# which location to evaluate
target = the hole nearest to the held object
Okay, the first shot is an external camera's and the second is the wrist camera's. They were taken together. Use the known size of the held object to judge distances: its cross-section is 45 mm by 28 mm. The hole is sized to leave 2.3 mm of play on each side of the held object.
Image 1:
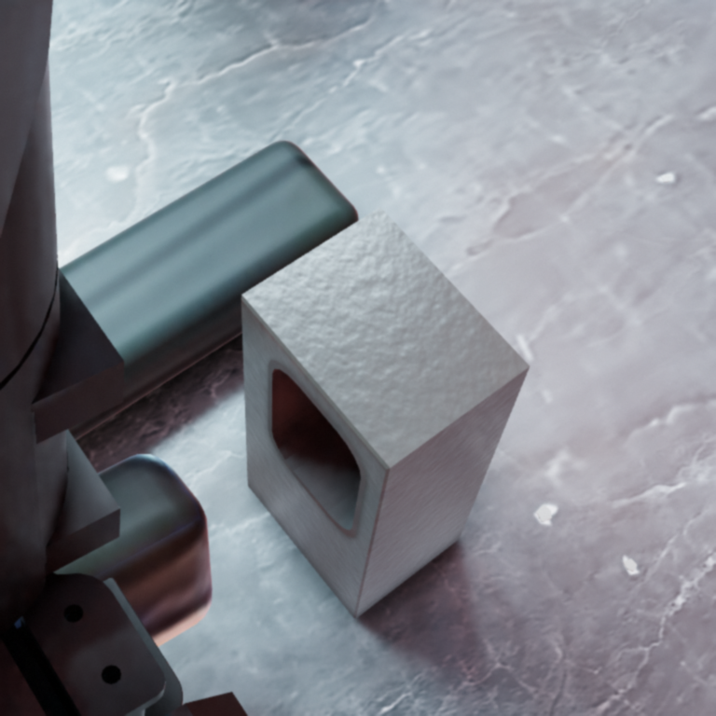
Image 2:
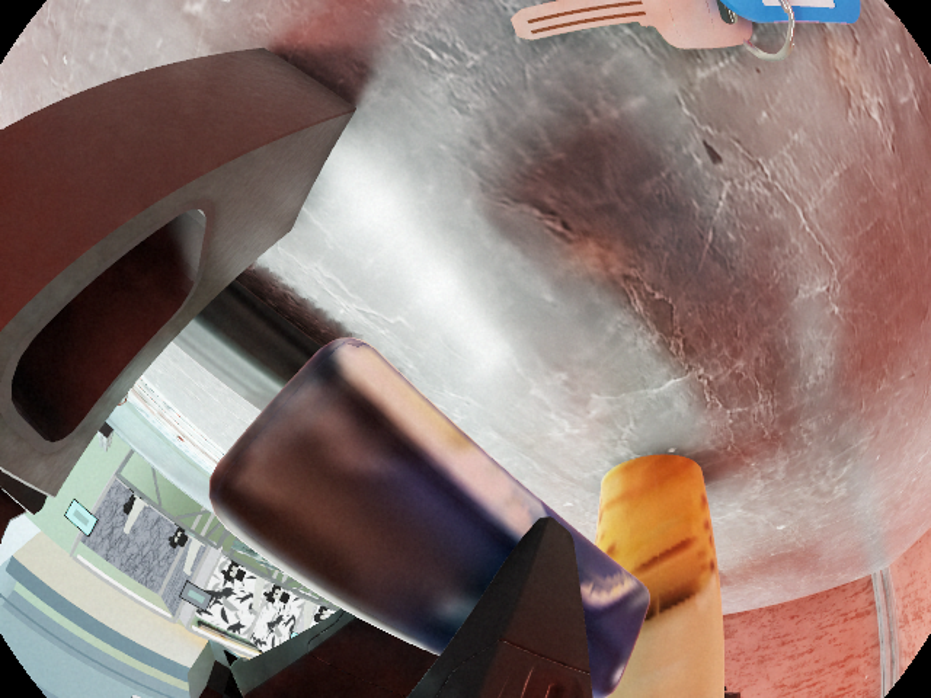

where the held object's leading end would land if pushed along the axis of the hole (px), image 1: (299, 451)
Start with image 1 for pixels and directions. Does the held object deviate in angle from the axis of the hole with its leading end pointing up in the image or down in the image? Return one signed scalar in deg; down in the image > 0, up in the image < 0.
6
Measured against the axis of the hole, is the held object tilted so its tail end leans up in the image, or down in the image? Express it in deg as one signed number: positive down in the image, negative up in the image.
-6
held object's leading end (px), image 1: (191, 527)
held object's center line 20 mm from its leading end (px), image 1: (116, 568)
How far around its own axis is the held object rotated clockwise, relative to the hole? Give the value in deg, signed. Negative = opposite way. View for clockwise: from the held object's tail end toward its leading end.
-13
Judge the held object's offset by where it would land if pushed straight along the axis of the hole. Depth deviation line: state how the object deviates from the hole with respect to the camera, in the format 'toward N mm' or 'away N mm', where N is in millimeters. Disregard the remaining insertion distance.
away 9 mm
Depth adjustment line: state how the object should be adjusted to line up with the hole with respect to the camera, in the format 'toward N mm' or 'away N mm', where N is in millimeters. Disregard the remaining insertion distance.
toward 9 mm
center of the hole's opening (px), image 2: (118, 324)
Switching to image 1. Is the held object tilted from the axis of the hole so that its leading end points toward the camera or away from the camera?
away
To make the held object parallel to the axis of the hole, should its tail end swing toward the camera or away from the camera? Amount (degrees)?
away, 6°
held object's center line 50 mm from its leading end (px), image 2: (446, 551)
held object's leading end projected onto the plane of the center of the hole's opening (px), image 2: (147, 311)
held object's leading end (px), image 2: (266, 407)
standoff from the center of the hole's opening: 32 mm
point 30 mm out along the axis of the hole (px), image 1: (209, 525)
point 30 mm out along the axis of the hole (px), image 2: (238, 425)
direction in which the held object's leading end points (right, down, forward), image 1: [0.80, -0.42, 0.43]
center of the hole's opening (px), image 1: (313, 452)
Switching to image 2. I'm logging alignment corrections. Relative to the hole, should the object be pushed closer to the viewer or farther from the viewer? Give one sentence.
It should be pushed closer to the viewer.
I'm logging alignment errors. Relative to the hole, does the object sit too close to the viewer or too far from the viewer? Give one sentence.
It sits too far from the viewer.
